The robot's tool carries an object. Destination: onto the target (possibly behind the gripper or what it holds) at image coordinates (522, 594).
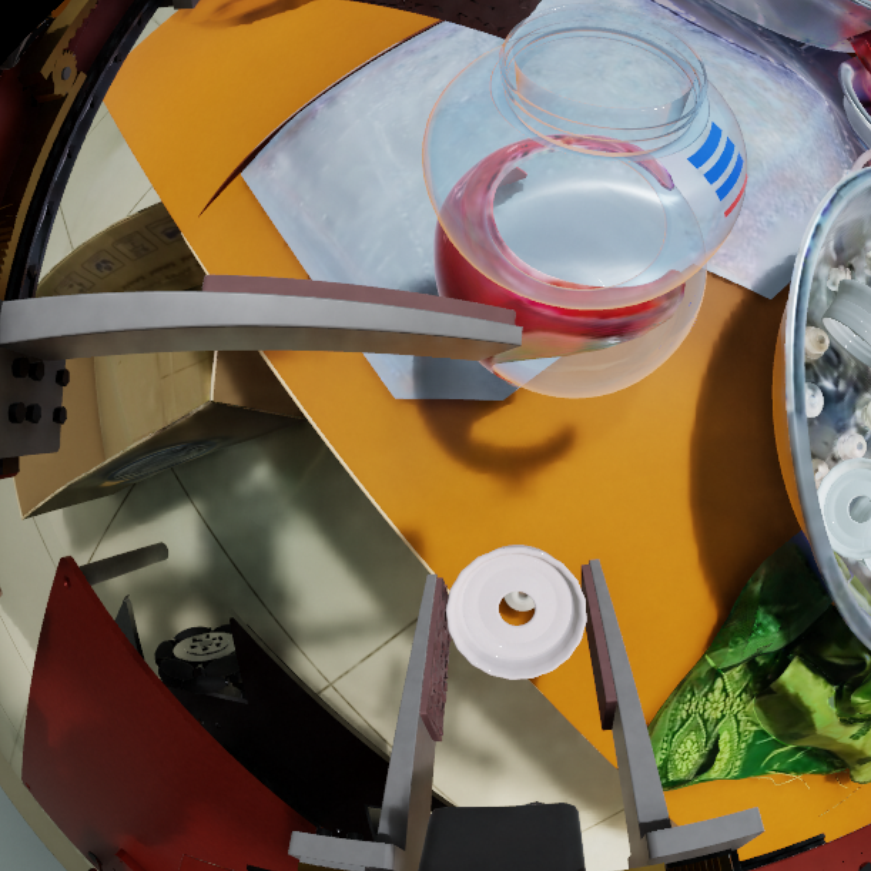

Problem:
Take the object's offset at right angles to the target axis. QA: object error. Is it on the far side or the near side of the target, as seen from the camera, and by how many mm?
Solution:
Near side, 7 mm
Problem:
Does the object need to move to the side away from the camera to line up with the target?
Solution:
Yes
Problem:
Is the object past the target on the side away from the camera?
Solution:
No
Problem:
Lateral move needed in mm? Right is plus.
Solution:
2 mm
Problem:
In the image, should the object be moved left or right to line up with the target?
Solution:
Right
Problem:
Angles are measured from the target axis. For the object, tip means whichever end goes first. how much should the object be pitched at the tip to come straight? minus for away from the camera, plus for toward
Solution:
+3.3°
